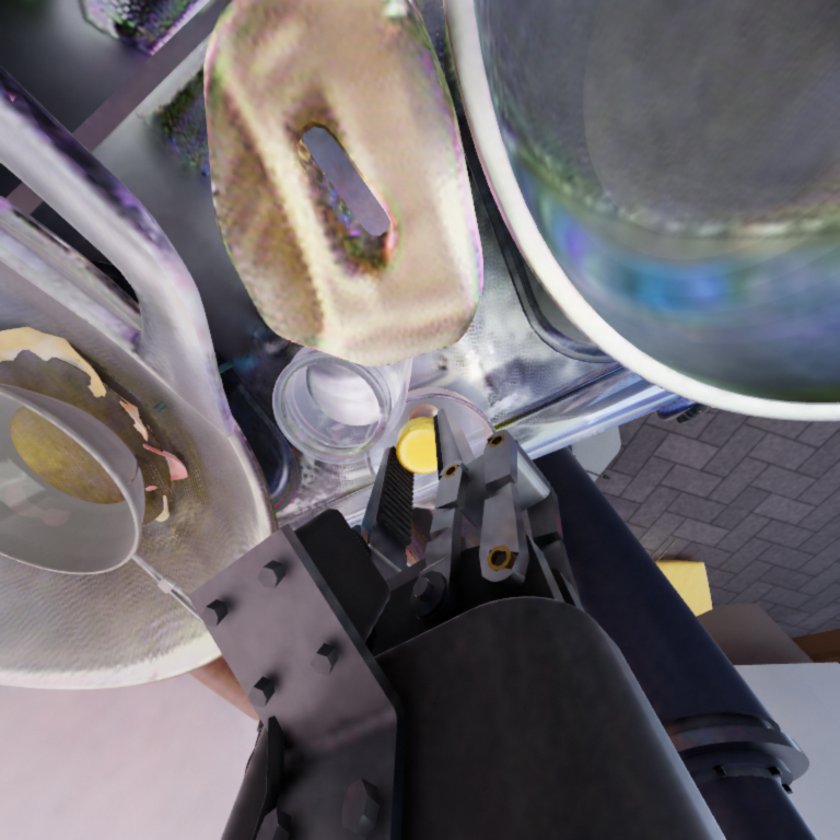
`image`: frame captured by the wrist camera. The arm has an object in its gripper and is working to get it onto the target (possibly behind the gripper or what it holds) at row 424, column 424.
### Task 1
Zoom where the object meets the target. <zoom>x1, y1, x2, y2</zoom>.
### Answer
<zoom>390, 390, 500, 500</zoom>
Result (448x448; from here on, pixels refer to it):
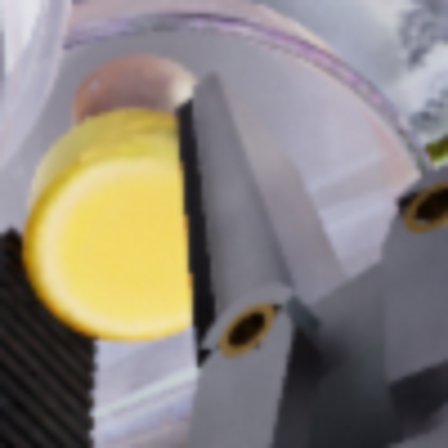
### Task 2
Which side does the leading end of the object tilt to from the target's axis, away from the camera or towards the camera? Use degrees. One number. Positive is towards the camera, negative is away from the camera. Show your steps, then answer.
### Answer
If it were straight, the object would be seen about 30° from end-on
It's seen about 29° from end-on
Its rear end leans 30 - 29 = 1° towards the camera, so its leading end points away from the camera
Answer: -1
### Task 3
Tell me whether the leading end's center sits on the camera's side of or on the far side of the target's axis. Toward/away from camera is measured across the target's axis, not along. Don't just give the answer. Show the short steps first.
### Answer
Leading end at (132, 203), target at (139, 139)
Gap along the axis ≈ 29.1 mm
Pushed straight on, it lands at (139, 119)
Its miss has a component of 19.8 px towards the camera
Scale that way ≈ 5.2 px/mm
Offset = 19.8 / 5.2 = 3.8 mm
Answer: Camera's side
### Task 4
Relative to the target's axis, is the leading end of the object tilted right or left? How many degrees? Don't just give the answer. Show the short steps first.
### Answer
Leading end at (132, 203)
10 mm back along its center line: (134, 237)
If it were straight, that would be at (129, 237)
The difference has a component of 5.1 px right
At about 6.98 px/mm, that's 5.1 / 6.98 = 0.7 mm
Its rear end leans asin(0.7 / 10) = 4° that way, so its leading end points left
Answer: 4° left
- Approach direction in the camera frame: [0.05, -0.44, 0.90]
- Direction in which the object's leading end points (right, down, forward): [-0.03, -0.42, 0.91]
